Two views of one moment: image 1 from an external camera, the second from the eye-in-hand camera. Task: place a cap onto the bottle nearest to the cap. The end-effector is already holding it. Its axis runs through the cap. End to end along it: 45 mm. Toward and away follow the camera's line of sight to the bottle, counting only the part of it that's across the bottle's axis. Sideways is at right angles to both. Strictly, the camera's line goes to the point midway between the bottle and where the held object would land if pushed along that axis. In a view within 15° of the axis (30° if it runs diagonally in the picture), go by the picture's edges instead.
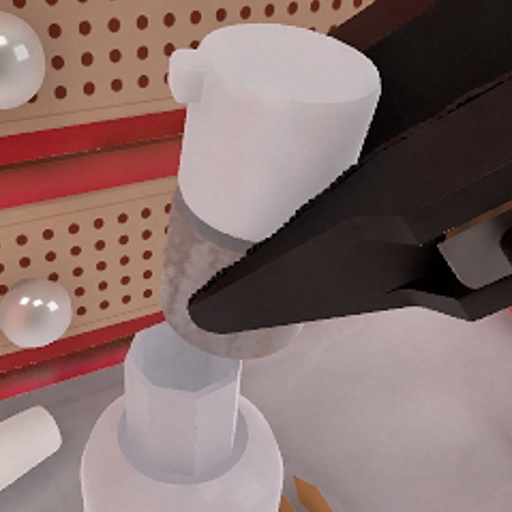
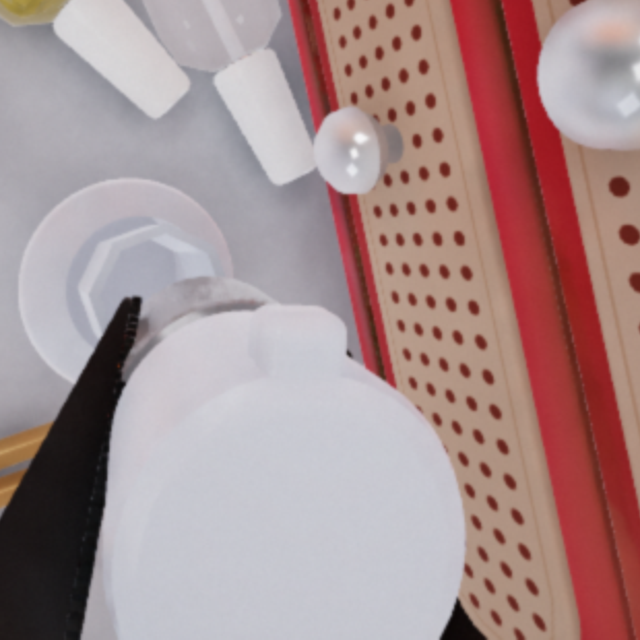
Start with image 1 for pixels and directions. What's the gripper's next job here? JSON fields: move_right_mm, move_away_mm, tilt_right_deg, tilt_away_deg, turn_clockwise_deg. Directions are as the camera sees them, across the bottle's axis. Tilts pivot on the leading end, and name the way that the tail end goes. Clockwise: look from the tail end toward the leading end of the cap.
{"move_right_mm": -7.5, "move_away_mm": -7.3, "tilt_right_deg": -6, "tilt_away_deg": 7, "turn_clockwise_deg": 0}
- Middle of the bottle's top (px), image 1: [184, 355]
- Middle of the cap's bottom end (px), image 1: [231, 306]
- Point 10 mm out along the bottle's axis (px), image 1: [185, 308]
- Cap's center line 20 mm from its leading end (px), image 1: [253, 213]
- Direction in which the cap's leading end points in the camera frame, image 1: [-0.12, 0.74, 0.66]
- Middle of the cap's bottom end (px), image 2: [207, 369]
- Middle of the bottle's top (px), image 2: [163, 296]
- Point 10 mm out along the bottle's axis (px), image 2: [180, 302]
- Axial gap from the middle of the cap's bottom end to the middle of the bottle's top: 5.2 mm
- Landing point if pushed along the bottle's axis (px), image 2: [196, 362]
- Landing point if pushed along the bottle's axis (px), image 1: [229, 329]

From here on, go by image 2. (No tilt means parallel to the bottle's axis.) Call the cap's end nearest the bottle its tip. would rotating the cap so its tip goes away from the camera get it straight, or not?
no

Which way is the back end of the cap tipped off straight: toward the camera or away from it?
The back end is tipped toward the camera.
